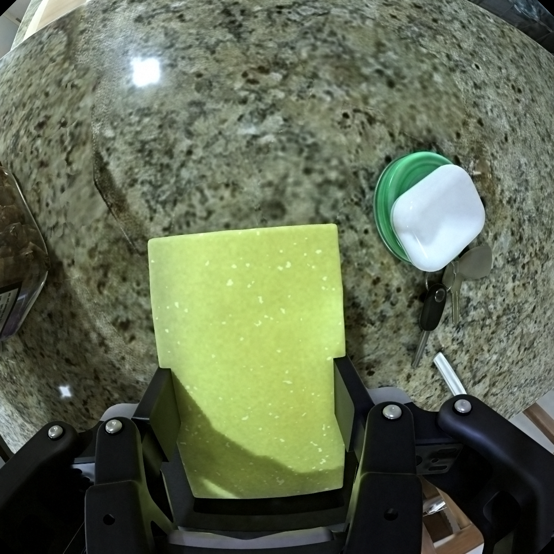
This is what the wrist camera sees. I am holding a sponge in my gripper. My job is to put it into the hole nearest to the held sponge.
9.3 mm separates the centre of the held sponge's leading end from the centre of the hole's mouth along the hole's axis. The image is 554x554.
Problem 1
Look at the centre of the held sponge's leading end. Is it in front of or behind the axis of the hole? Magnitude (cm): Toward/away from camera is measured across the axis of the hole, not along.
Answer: Behind, 0.03 cm
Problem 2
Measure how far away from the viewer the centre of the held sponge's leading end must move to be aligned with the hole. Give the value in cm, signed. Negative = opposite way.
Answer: -0.03
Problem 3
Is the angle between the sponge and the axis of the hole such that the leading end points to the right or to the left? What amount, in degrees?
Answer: Right, 1°
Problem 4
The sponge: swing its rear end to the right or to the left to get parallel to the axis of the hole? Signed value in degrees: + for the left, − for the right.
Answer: -1
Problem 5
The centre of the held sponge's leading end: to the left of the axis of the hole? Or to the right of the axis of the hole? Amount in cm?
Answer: Right, 0.04 cm
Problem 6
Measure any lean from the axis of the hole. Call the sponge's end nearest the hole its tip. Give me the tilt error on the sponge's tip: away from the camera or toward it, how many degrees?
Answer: Toward the camera, 12°
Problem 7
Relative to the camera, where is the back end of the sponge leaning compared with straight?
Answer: Away from the camera
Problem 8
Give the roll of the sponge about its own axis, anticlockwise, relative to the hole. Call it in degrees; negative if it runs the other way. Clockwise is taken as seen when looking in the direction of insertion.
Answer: 1
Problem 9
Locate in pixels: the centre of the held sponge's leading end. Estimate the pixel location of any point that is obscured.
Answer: (267, 485)
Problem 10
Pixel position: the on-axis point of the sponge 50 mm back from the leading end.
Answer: (256, 397)
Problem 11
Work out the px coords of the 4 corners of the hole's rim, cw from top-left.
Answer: (200, 475), (335, 469), (345, 506), (192, 512)
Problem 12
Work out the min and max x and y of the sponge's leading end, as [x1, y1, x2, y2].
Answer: [193, 463, 343, 499]
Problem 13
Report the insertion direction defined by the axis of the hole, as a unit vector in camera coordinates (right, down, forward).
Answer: [0.04, 0.98, 0.20]
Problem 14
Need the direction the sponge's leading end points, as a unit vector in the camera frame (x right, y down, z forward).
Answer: [0.08, 1.00, 0.00]
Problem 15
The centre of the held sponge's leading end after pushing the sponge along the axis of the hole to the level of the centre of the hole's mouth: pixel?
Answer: (268, 494)
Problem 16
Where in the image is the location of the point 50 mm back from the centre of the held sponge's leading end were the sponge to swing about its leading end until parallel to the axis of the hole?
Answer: (259, 411)
